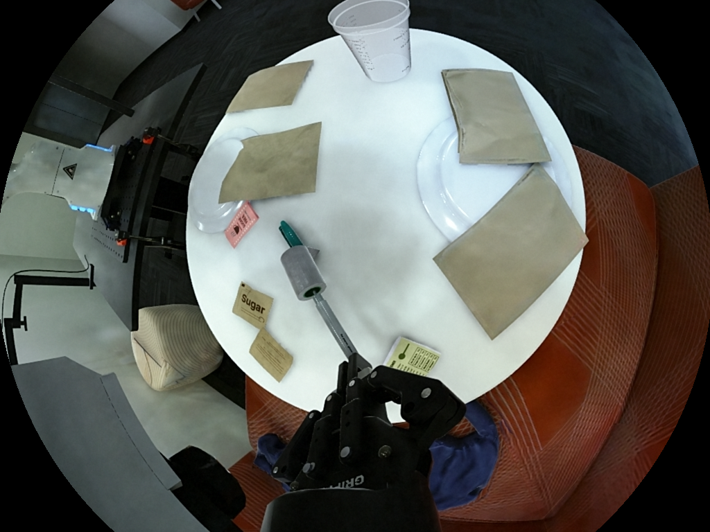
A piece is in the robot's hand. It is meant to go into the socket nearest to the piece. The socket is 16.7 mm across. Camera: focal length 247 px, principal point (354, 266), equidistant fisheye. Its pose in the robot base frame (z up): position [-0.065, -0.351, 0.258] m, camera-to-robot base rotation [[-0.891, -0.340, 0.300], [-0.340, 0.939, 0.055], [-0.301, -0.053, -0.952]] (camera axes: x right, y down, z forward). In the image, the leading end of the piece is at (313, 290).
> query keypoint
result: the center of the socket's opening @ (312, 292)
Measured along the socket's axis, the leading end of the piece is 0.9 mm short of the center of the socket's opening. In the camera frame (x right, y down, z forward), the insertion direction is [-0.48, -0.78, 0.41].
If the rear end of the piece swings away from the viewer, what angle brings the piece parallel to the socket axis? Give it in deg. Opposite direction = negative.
+1
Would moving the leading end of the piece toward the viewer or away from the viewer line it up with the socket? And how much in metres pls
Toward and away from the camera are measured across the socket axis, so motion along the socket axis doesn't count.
Hard to tell from this view: probably between 0.000 m and 0.010 m away. I'd look again from closer, or from another side.
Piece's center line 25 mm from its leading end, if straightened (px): (325, 313)
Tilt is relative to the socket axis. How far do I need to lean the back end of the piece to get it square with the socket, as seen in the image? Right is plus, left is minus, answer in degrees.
-3°
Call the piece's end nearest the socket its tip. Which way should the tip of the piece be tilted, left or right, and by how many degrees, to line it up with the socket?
Right, 3 degrees
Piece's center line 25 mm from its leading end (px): (326, 312)
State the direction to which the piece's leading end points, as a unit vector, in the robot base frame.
[0.84, -0.50, -0.20]
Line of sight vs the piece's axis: 65 degrees
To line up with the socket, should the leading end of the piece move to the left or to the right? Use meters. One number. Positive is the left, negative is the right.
+0.002
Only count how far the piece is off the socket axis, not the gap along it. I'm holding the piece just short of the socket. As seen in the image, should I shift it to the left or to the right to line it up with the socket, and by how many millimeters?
To the left, 2 mm
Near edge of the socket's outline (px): (310, 289)
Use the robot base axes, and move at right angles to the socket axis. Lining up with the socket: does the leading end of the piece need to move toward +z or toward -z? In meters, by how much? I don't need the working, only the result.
0.003 m -z
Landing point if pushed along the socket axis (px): (313, 290)
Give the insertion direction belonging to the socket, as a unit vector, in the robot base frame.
[0.82, -0.54, -0.20]
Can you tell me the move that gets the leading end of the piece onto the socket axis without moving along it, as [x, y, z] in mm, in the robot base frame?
[1.3, 2.9, -2.5]
